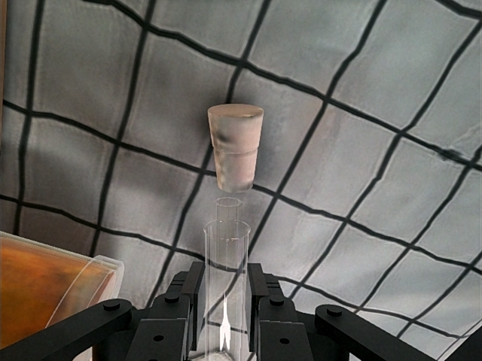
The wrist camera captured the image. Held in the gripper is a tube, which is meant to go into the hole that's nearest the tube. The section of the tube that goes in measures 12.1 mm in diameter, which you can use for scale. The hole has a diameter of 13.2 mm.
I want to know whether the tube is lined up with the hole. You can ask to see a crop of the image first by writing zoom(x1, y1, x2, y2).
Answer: zoom(160, 160, 290, 290)
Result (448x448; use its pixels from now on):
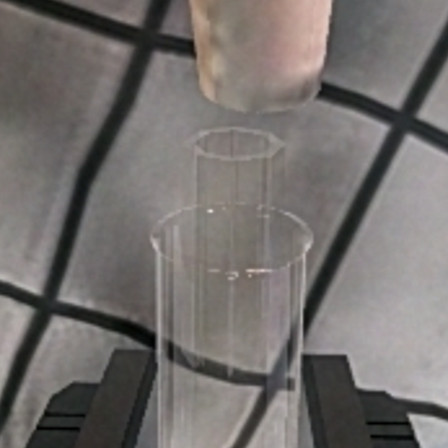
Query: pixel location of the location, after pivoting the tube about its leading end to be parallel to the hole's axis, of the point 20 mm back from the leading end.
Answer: (235, 273)
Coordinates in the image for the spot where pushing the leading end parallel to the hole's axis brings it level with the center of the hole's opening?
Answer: (233, 85)
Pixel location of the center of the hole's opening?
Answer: (260, 85)
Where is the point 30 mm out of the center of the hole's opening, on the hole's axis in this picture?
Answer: (260, 284)
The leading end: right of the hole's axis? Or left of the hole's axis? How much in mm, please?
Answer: 3.3 mm left
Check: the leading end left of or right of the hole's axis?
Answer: Left
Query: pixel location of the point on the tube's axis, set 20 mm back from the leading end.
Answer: (231, 287)
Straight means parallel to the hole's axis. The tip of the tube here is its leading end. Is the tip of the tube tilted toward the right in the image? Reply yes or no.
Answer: yes
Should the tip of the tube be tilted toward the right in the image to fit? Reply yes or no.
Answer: no
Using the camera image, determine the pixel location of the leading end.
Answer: (234, 143)
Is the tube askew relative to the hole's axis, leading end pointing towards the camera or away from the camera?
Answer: Away
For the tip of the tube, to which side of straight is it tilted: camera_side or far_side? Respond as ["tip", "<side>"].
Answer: ["tip", "far_side"]
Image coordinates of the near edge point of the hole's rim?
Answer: (261, 111)
